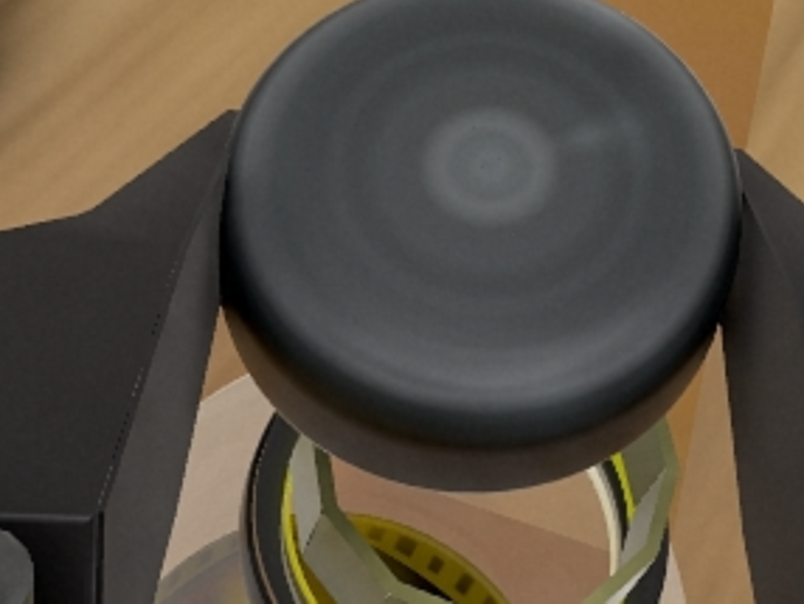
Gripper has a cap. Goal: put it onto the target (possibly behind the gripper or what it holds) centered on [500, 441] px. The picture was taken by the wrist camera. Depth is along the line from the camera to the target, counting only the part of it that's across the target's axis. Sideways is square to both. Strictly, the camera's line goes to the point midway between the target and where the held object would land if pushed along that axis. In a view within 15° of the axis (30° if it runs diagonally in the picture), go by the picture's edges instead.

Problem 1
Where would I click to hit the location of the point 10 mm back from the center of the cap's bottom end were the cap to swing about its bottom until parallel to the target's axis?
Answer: (511, 179)

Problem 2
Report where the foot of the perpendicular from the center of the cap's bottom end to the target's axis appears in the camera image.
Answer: (589, 290)

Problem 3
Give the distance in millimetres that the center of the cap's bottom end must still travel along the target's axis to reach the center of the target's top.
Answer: 27.3 mm

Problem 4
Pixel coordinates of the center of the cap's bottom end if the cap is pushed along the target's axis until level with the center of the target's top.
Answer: (402, 404)

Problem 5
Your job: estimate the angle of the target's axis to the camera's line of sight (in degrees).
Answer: 30°

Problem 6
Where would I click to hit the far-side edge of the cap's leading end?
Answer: (578, 59)

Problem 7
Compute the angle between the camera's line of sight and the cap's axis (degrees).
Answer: 27°

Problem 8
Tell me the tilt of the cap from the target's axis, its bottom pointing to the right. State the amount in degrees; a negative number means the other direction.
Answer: 8

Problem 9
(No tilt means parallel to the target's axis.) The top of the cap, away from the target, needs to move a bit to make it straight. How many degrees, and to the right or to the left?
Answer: 8° to the right

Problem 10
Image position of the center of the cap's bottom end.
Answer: (478, 247)

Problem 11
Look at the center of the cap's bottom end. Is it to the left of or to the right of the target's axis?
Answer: Left

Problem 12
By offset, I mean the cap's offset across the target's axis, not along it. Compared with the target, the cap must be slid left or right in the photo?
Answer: Right

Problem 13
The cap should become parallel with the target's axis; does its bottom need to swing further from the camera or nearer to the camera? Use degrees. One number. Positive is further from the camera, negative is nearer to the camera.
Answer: -9

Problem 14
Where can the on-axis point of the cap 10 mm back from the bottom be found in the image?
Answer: (486, 187)
